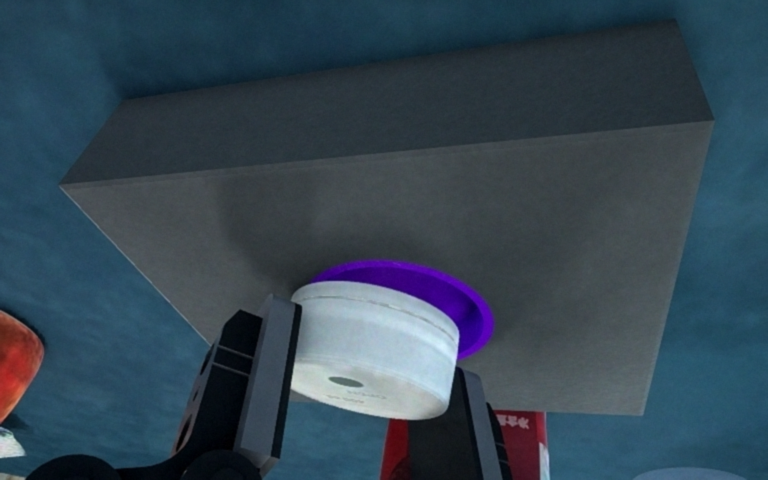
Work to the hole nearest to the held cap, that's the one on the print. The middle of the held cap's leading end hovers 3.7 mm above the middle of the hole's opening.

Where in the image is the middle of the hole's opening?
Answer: (396, 319)
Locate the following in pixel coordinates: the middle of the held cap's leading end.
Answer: (374, 320)
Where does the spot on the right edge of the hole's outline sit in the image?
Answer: (481, 334)
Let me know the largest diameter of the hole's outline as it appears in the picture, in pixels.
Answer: 173
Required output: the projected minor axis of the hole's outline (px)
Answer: 91
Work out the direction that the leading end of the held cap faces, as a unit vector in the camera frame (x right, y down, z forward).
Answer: [0.21, -0.85, 0.49]
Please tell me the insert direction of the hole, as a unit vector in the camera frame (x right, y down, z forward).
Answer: [0.15, -0.76, 0.63]
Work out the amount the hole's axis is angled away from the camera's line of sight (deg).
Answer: 59
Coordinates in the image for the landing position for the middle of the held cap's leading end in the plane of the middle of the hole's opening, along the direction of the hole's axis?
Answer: (377, 307)
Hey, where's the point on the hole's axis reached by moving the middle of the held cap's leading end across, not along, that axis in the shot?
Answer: (394, 332)
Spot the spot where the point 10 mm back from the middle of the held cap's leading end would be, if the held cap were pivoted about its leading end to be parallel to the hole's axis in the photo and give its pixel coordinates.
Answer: (367, 358)
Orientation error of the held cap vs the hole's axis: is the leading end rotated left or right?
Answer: right
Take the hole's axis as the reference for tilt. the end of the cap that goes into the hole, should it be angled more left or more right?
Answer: left
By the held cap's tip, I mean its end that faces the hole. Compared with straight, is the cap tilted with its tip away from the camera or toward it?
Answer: It's tilted with its tip toward the camera.
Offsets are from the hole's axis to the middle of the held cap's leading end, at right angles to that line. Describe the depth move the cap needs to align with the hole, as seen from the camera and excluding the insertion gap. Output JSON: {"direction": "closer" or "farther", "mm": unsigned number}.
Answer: {"direction": "farther", "mm": 4}
